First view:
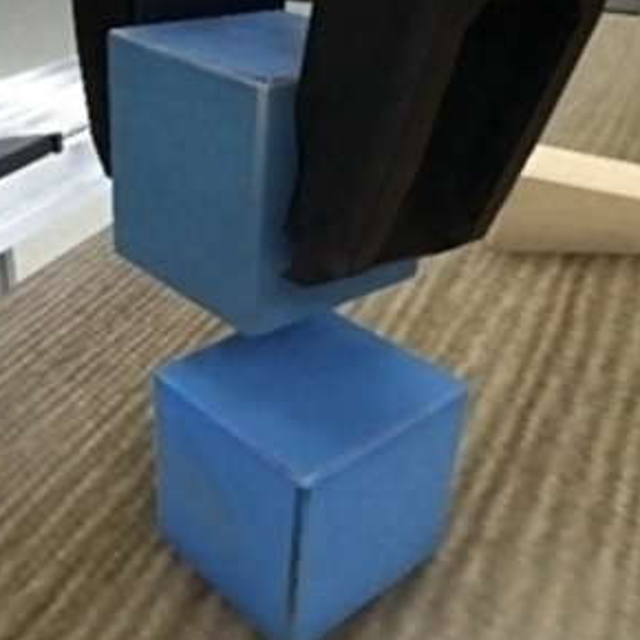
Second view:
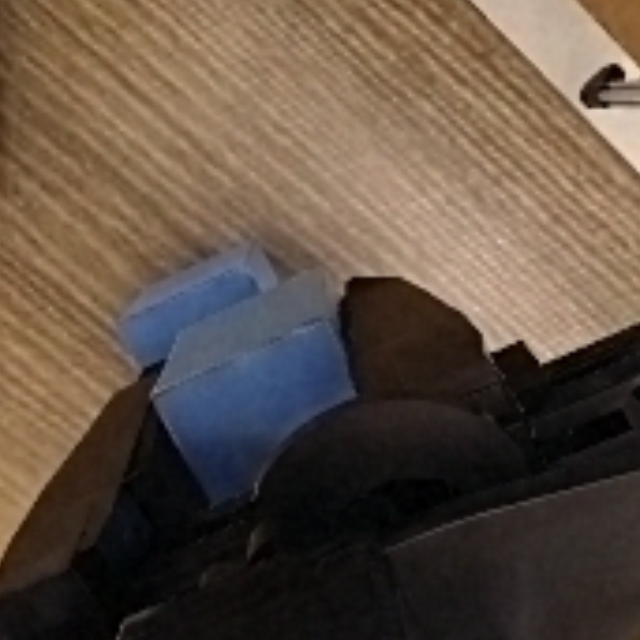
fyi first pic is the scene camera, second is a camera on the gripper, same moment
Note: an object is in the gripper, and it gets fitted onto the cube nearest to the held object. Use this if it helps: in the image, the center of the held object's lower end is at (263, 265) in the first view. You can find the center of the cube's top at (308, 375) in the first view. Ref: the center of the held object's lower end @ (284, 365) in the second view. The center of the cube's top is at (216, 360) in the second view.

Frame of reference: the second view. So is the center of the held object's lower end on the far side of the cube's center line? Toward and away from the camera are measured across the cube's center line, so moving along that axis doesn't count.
no
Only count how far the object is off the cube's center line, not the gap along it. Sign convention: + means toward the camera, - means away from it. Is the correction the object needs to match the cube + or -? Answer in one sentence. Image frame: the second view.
The correction is -.
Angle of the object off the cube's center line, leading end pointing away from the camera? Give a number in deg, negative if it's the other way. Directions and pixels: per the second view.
-1
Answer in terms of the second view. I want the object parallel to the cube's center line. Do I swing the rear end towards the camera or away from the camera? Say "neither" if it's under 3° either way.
neither
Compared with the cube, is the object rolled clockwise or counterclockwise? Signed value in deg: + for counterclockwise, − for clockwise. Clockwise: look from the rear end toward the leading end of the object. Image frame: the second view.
0
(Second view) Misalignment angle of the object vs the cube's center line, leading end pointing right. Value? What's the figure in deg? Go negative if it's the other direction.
-1
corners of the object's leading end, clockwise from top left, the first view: (110, 253), (268, 207), (418, 277), (254, 344)
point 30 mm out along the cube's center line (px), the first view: (325, 148)
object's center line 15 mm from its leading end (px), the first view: (270, 158)
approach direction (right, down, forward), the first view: [-0.01, 0.86, 0.52]
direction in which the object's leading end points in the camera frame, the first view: [-0.04, 0.86, 0.50]
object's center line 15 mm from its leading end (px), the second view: (282, 399)
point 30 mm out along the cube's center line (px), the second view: (193, 424)
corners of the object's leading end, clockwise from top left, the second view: (175, 331), (324, 262), (390, 398), (248, 460)
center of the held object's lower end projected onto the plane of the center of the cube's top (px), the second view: (286, 349)
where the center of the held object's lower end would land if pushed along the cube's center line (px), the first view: (260, 324)
